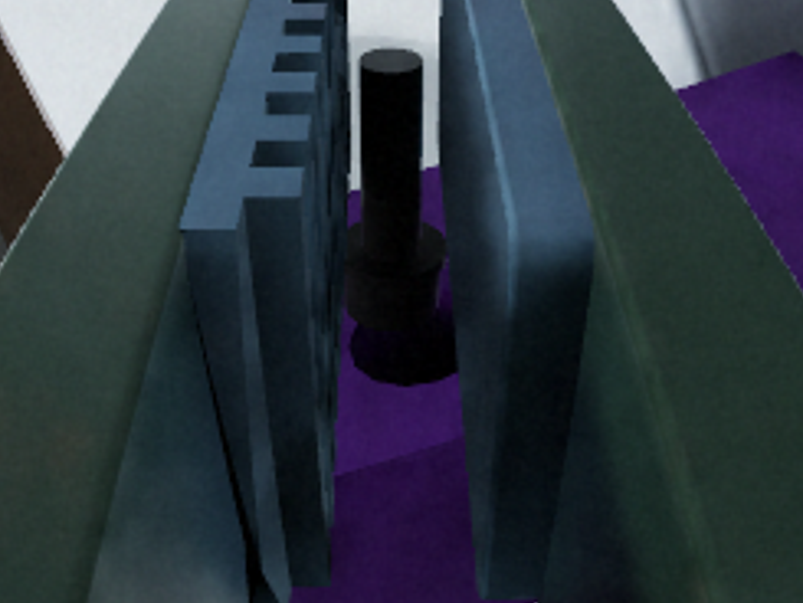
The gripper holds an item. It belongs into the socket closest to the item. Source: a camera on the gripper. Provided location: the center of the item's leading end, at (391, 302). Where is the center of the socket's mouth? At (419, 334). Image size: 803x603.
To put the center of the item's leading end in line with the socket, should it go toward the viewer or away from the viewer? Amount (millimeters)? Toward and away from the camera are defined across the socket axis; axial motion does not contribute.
0 mm
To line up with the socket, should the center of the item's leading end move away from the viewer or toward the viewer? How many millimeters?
0 mm
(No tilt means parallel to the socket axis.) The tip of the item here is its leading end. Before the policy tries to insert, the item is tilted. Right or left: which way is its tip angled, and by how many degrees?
Left, 12 degrees
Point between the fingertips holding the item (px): (388, 19)
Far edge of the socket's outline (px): (407, 291)
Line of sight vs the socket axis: 49°
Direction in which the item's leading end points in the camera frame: [-0.01, 0.92, 0.40]
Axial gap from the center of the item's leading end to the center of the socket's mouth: 4 mm
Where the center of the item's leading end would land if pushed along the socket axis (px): (401, 337)
